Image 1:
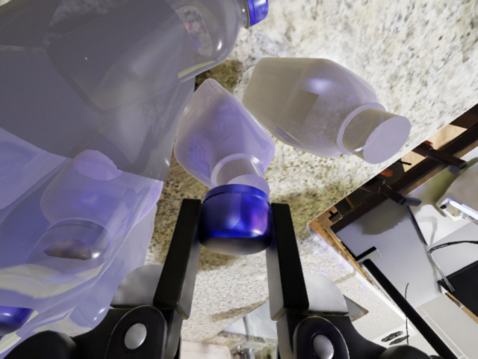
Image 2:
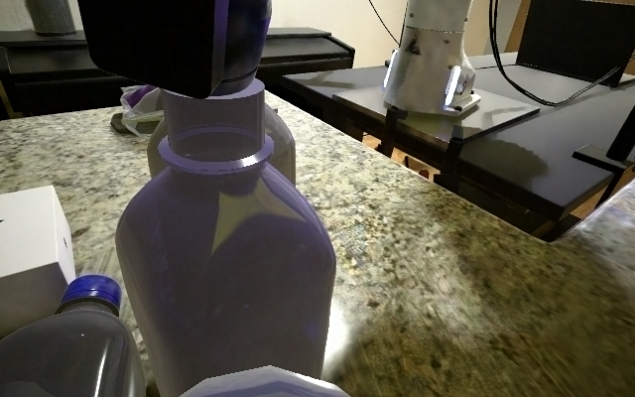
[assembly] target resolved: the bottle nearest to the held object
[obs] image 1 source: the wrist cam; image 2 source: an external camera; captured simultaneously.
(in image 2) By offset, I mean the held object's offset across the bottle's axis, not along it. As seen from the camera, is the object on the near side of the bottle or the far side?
near
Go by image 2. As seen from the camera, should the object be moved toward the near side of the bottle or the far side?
far
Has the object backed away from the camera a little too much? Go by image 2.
No
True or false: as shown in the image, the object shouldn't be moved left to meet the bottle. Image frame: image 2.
True
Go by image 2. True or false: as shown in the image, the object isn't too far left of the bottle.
False
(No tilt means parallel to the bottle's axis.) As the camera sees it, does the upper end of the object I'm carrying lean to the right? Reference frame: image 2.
Yes
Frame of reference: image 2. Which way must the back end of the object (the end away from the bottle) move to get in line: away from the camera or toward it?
Away from the camera
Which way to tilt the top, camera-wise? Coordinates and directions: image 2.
Away from the camera.
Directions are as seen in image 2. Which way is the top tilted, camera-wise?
Toward the camera.
